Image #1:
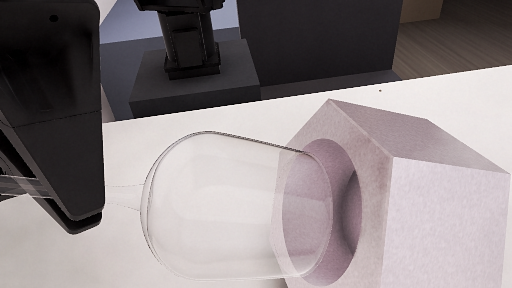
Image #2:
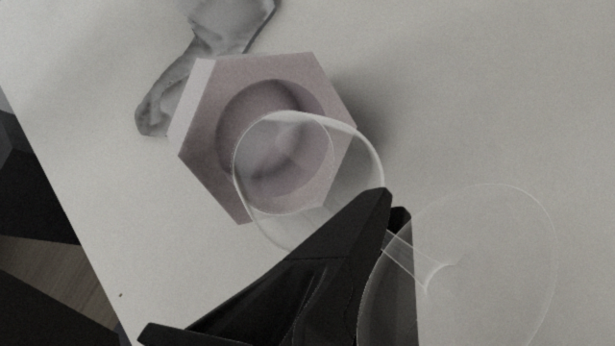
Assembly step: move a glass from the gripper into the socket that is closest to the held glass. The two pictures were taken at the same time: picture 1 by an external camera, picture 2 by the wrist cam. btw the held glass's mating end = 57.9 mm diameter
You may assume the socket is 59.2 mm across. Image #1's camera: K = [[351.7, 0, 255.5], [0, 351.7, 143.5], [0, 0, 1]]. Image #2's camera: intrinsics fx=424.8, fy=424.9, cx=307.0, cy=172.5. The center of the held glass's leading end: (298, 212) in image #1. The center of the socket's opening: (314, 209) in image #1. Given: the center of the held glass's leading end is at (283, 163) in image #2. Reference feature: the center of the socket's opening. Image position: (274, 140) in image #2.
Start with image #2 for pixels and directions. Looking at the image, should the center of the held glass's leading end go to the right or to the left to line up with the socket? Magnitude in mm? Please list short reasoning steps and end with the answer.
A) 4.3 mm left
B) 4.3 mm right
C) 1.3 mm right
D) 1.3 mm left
Leading end at (283, 163), socket at (274, 140)
Gap along the axis ≈ 0.6 mm
Pushed straight in, it lands at (283, 163)
Its miss has a component of 8.2 px to the right
Scale that way ≈ 1.9 px/mm
Offset = 8.2 / 1.9 = 4.3 mm
So: A

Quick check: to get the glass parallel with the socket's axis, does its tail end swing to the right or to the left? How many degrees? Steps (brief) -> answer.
Leading end at (283, 163)
50 mm back along its center line: (323, 194)
If it were straight, that would be at (326, 193)
The difference has a component of 2.4 px to the left
At about 2.29 px/mm, that's 2.4 / 2.29 = 1.0 mm
Its tail end leans asin(1.0 / 50) = 1° that way, so its leading end points to the right
So: right, 1°

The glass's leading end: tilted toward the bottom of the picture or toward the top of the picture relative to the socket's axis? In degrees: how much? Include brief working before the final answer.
Leading end at (283, 163)
50 mm back along its center line: (323, 194)
If it were straight, that would be at (326, 193)
The difference has a component of 0.7 px toward the bottom of the picture
At about 2.37 px/mm, that's 0.7 / 2.37 = 0.3 mm
Its tail end leans asin(0.3 / 50) = 0° that way
So: 0°

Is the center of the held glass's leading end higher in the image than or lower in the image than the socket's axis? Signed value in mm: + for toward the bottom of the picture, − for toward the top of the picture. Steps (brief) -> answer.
Leading end at (283, 163), socket at (274, 140)
Gap along the axis ≈ 0.6 mm
Pushed straight in, it lands at (283, 163)
Its miss has a component of 23.4 px toward the bottom of the picture
Scale that way ≈ 1.95 px/mm
Offset = 23.4 / 1.95 = 12.0 mm
So: 12.0
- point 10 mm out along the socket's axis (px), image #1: (293, 207)
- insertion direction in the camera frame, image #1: [0.92, 0.13, 0.37]
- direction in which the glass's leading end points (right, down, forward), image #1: [0.92, 0.15, 0.36]
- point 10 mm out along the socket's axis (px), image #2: (281, 144)
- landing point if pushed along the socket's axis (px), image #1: (299, 212)
